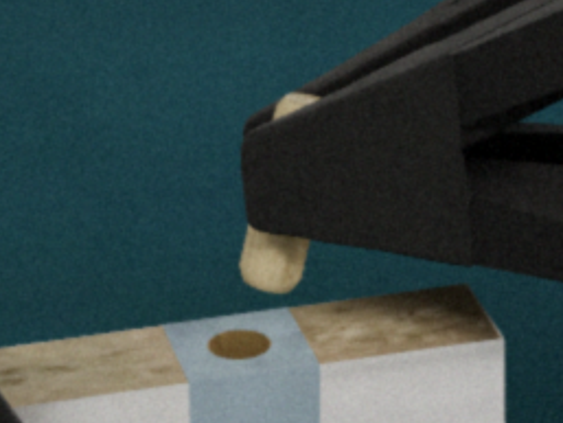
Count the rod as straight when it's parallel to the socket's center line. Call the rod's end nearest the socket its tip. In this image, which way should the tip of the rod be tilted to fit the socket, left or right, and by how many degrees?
Right, 15 degrees
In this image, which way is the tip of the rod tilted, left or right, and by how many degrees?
Left, 15 degrees
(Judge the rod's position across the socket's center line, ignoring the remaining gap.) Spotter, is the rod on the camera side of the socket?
No
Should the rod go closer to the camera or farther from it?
Closer
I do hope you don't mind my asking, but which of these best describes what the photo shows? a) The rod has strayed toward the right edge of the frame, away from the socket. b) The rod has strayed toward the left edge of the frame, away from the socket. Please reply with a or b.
a
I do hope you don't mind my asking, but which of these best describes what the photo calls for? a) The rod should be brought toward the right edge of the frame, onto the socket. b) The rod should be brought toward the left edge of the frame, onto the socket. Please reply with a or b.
b
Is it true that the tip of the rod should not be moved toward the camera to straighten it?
Yes
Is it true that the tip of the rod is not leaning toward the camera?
No
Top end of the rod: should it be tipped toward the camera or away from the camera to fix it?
toward
